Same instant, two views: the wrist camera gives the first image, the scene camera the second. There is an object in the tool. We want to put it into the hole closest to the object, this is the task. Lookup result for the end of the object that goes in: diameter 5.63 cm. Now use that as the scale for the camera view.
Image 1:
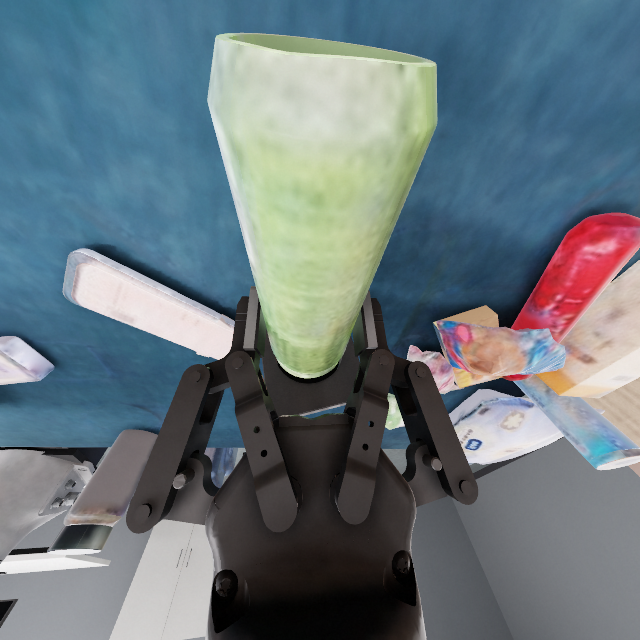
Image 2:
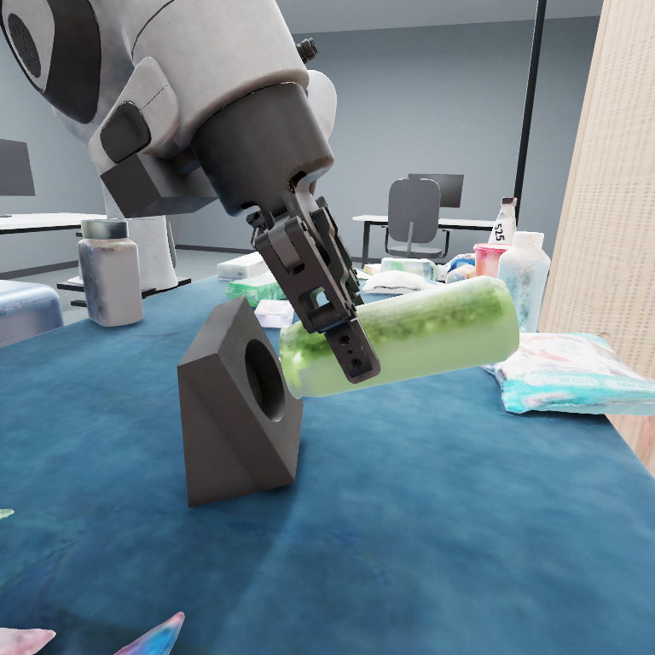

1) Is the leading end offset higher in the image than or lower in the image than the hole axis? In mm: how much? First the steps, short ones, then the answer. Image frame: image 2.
Leading end at (290, 362), hole at (266, 379)
Gap along the axis ≈ 21.7 mm
Pushed straight in, it lands at (263, 371)
Its miss has a component of 8.5 px up in the image
Scale that way ≈ 1.4 px/mm
Offset = 8.5 / 1.4 = 6.1 mm
=> higher, 6.1 mm
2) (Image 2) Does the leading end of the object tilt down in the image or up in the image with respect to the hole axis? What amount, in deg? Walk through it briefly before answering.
Leading end at (290, 362)
50 mm back along its center line: (359, 347)
If it were straight, that would be at (357, 339)
The difference has a component of 8.1 px down in the image
At about 1.46 px/mm, that's 8.1 / 1.46 = 5.5 mm
Its tail end leans asin(5.5 / 50) = 6° that way, so its leading end points up in the image
=> up, 6 degrees
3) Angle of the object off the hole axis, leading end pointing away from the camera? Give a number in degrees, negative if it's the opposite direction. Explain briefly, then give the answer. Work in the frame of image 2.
If it were straight, the object would be seen about 73° from end-on
It's seen about 74° from end-on
Its tail end leans 74 - 73 = 1° farther from the camera, so its leading end points closer to the camera
=> -1
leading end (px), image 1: (308, 346)
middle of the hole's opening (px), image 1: (309, 348)
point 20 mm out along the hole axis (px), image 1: (309, 340)
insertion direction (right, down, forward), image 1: [-0.07, 0.47, 0.88]
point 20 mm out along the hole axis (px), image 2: (291, 371)
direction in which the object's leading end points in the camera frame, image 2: [-0.96, 0.22, 0.17]
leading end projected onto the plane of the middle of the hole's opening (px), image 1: (307, 355)
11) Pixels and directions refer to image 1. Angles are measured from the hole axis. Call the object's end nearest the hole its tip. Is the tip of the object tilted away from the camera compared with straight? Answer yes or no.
no
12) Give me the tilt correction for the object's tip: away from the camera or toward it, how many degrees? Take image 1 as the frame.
Away from the camera, 7°
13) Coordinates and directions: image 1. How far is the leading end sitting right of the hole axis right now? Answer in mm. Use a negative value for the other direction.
-0.6
